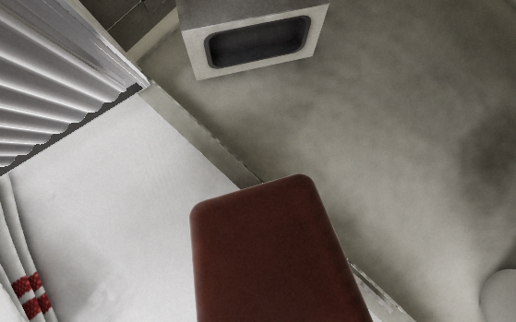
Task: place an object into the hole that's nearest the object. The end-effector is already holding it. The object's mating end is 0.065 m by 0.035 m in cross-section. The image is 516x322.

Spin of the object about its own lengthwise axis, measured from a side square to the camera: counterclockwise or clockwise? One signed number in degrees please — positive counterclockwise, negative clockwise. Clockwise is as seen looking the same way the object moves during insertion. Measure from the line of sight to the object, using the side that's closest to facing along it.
3
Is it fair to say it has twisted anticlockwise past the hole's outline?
Yes
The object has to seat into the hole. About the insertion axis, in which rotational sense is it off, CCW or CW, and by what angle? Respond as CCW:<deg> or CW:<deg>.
CCW:6
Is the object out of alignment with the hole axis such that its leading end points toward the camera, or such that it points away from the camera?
away
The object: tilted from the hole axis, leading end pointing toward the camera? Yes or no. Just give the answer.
no
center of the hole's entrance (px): (257, 44)
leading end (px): (252, 197)
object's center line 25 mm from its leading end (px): (263, 245)
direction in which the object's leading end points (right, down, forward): [-0.21, -0.69, 0.69]
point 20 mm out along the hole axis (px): (265, 67)
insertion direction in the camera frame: [-0.23, -0.86, 0.45]
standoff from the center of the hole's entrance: 98 mm
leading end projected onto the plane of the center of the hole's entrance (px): (217, 53)
